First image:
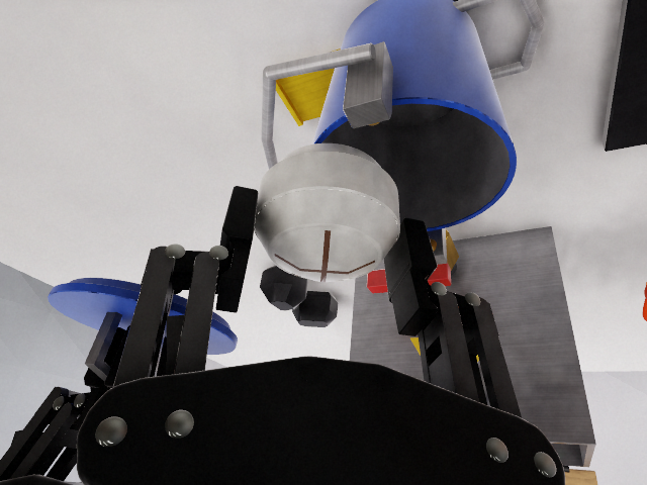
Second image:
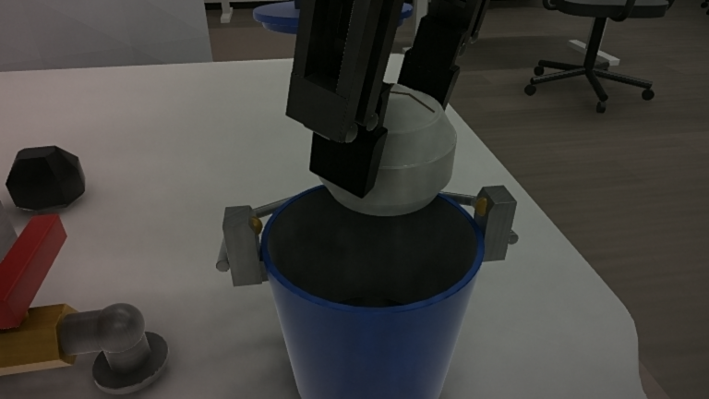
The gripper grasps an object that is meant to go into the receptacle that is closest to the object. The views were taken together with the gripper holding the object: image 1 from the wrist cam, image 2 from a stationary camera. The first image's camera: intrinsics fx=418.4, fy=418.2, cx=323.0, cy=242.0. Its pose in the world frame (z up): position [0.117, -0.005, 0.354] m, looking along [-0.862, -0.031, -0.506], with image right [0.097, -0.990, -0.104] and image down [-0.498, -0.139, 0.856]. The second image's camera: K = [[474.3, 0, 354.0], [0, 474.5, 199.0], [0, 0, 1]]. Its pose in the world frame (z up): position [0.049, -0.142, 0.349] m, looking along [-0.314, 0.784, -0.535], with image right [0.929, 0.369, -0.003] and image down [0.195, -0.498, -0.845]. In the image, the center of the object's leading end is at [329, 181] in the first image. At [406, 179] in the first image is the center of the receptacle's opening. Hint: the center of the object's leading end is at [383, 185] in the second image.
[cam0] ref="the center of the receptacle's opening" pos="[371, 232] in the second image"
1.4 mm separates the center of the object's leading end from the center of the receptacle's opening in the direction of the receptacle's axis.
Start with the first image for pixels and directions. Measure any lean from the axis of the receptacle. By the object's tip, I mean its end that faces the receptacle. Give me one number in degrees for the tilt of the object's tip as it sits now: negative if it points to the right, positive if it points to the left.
+3°

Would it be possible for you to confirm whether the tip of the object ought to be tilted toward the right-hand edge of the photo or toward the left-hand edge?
It ought to be tilted toward the right-hand edge.

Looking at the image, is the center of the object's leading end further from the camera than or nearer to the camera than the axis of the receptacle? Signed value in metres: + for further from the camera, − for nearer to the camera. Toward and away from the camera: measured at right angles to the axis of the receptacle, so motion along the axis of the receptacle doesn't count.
0.0012

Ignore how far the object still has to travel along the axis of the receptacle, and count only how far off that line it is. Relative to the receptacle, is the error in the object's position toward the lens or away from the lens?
Away from the lens
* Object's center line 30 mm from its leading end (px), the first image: [324, 259]
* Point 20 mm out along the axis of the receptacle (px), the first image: [406, 230]
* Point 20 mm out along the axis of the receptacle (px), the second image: [372, 173]
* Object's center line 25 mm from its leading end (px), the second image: [385, 118]
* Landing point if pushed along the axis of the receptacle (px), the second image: [383, 188]
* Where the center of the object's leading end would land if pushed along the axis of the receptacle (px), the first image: [329, 177]
